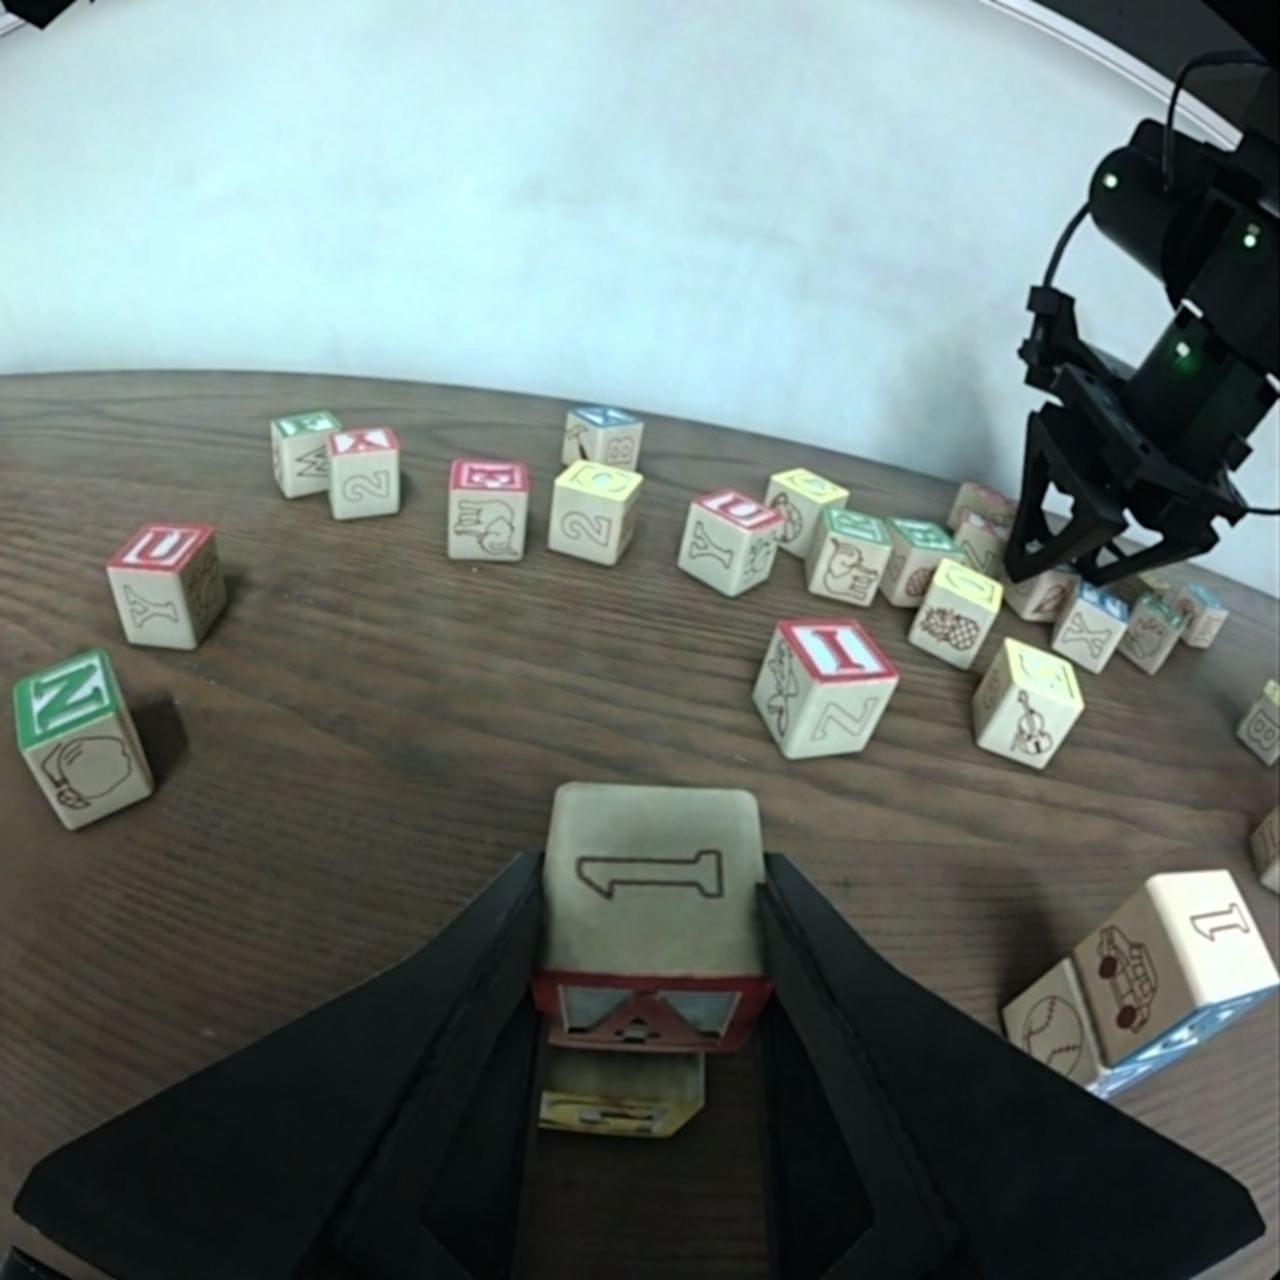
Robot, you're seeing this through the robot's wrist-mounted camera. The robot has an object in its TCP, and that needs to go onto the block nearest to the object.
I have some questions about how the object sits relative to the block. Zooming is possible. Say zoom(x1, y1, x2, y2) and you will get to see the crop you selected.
zoom(390, 720, 850, 1180)
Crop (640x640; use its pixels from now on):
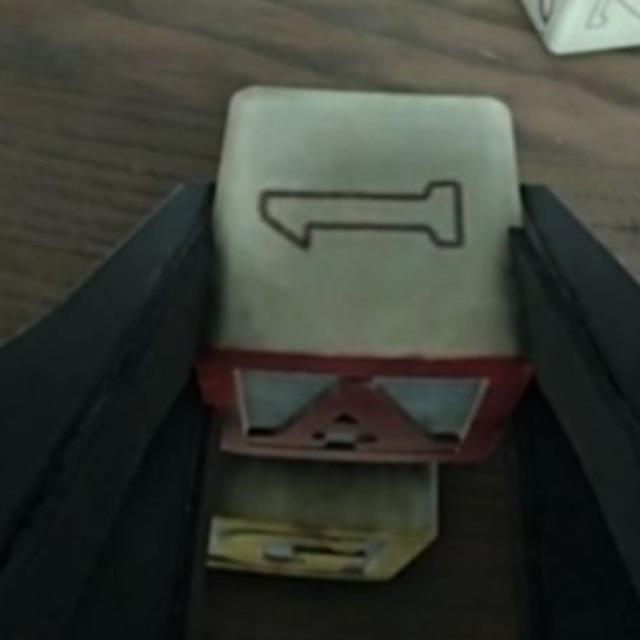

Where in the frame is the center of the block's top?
(315,407)

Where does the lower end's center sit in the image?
(355,344)

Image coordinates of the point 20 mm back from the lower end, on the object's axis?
(364,264)

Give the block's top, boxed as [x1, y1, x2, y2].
[175, 282, 437, 535]

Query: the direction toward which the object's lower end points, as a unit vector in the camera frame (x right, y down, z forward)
[-0.04, 0.80, 0.60]

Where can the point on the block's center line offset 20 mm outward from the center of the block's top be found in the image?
(343,338)

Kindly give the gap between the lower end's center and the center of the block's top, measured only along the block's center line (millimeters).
4.1

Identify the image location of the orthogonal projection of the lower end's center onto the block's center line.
(320,395)

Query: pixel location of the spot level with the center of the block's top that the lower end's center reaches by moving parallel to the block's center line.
(349,358)

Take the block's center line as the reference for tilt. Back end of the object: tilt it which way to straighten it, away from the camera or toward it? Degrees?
Away from the camera, 3°

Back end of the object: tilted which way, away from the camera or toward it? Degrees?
Toward the camera, 3°

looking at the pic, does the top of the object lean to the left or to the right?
left

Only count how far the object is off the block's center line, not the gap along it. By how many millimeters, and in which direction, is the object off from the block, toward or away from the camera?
8.0 mm away from the camera

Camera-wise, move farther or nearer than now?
Nearer
